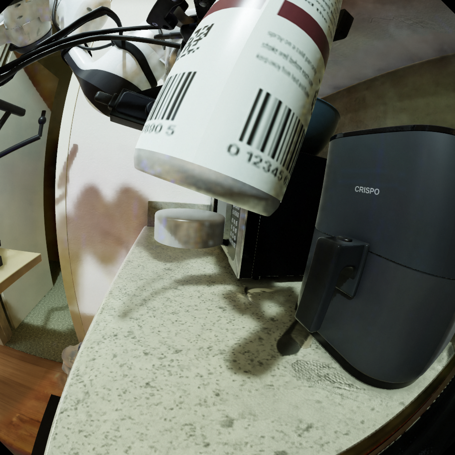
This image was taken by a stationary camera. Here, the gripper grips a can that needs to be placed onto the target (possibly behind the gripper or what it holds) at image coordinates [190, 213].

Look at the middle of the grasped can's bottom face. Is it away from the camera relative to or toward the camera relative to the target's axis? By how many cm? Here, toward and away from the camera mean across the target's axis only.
Unclear from this view: probably between 1.0 cm toward and 0.0 cm. I'd look again from closer, or from another side.

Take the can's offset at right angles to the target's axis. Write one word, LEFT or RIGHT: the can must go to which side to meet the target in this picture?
LEFT

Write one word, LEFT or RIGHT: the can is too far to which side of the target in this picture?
RIGHT

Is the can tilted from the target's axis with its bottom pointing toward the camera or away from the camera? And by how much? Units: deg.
Toward, 1 degree
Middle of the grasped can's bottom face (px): [202, 191]
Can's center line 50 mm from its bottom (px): [250, 72]
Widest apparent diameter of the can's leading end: 147 px
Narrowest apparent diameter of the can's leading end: 4 px
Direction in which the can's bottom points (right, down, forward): [-0.35, 0.93, 0.14]
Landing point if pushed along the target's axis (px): [200, 215]
